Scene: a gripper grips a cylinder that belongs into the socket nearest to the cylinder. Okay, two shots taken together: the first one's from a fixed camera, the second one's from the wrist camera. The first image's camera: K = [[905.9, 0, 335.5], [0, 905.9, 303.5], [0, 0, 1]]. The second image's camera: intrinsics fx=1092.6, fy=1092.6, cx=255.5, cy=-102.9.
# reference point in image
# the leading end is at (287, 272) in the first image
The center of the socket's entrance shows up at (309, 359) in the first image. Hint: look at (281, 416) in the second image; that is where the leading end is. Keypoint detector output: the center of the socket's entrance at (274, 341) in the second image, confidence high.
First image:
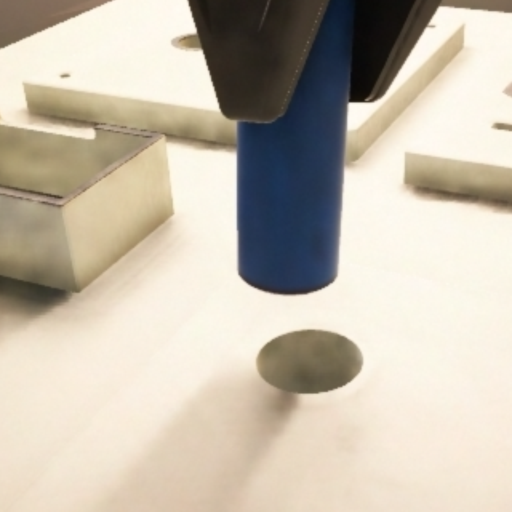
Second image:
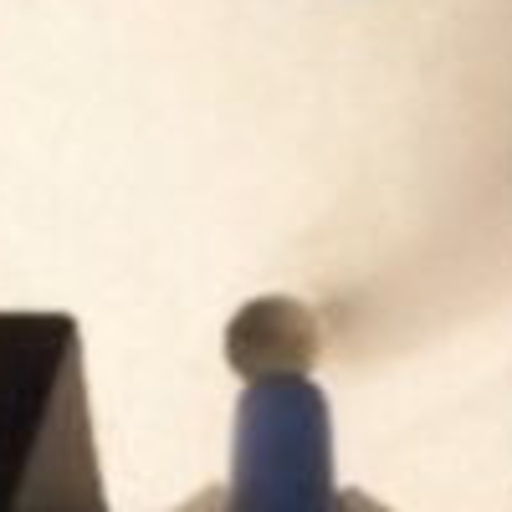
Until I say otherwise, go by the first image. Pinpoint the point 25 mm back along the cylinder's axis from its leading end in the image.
(292, 118)
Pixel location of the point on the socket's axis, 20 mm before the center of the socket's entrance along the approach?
(306, 252)
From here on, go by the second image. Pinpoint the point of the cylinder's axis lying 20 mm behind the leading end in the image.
(282, 499)
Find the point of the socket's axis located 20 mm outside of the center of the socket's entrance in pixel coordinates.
(284, 408)
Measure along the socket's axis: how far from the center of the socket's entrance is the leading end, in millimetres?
14.3 mm
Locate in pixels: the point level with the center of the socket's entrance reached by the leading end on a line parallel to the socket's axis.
(275, 368)
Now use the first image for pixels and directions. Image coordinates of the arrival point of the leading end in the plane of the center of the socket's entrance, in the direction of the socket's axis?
(291, 346)
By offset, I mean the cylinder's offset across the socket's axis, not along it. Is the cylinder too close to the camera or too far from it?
Too far
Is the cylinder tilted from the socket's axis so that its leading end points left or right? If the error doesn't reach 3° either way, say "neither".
left
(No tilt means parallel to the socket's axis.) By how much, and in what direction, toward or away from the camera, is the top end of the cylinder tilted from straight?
3° away from the camera
